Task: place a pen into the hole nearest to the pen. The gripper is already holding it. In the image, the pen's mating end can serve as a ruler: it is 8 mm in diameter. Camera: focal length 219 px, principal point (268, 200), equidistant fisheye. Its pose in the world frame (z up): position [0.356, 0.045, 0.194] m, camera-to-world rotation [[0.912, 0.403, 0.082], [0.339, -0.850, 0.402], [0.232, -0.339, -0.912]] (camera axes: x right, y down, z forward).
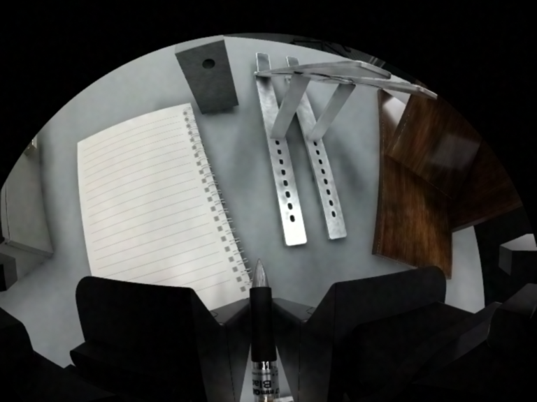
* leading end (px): (259, 258)
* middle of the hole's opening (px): (208, 64)
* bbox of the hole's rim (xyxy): [202, 58, 215, 68]
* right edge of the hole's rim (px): (215, 62)
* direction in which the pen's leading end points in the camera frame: [-0.06, -0.82, 0.58]
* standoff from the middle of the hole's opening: 164.1 mm
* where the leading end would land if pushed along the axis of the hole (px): (219, 60)
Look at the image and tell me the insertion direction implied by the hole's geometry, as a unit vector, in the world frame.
[-0.56, 0.83, 0.00]
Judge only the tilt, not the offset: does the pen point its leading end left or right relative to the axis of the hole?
right
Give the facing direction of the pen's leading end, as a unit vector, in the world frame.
[-0.33, 0.91, -0.26]
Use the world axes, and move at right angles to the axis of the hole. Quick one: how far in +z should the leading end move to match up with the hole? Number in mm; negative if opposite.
-3.0
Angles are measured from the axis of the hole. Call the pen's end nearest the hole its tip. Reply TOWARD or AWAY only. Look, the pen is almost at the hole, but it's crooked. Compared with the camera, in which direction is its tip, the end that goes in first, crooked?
AWAY
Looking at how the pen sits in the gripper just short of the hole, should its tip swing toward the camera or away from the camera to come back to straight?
Its tip should swing 17.6° toward the camera.
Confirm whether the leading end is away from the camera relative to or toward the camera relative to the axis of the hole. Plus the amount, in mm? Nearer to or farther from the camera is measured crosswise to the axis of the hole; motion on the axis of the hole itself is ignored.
toward, 1.5 mm
